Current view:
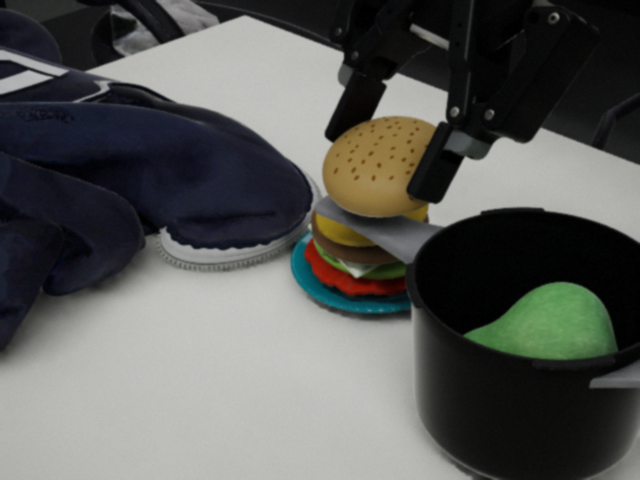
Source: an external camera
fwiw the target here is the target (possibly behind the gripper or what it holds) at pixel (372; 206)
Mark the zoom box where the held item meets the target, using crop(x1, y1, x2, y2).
crop(210, 90, 550, 430)
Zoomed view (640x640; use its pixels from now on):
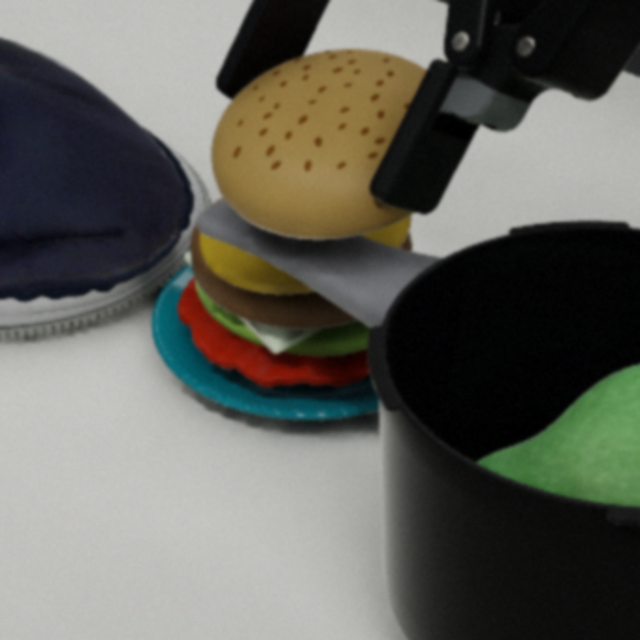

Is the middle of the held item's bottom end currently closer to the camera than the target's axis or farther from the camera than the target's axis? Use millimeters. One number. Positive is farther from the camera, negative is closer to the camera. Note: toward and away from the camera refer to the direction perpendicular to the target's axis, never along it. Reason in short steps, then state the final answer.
Bottom at (338, 156), target at (306, 218)
Gap along the axis ≈ 47.8 mm
Pushed straight on, it lands at (335, 299)
Its miss has a component of 80.6 px closer to the camera
Scale that way ≈ 1.9 px/mm
Offset = 80.6 / 1.9 = 42.4 mm
=> -42.4

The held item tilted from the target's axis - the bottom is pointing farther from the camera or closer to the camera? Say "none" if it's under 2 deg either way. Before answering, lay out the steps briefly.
Bottom at (338, 156)
20 mm back along its center line: (327, 99)
If it were straight, that would be at (339, 91)
The difference has a component of 6.0 px closer to the camera
At about 1.84 px/mm, that's 6.0 / 1.84 = 3.3 mm
Its upper end leans asin(3.3 / 20) = 9° that way, so its bottom points farther from the camera
=> farther

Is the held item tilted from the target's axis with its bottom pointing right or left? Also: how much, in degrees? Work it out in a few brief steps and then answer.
Bottom at (338, 156)
20 mm back along its center line: (327, 99)
If it were straight, that would be at (339, 91)
The difference has a component of 11.9 px left
At about 3.81 px/mm, that's 11.9 / 3.81 = 3.1 mm
Its upper end leans asin(3.1 / 20) = 9° that way, so its bottom points right
=> right, 9 deg

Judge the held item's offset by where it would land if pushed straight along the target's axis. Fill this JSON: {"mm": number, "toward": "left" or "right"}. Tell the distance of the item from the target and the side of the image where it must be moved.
{"mm": 9.0, "toward": "left"}

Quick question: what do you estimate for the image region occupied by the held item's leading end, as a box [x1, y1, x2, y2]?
[217, 79, 462, 241]

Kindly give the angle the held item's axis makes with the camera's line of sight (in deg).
50 deg

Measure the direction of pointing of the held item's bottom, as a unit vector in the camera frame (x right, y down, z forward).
[0.19, 0.70, 0.68]

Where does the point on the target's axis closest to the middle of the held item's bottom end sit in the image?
(307, 81)
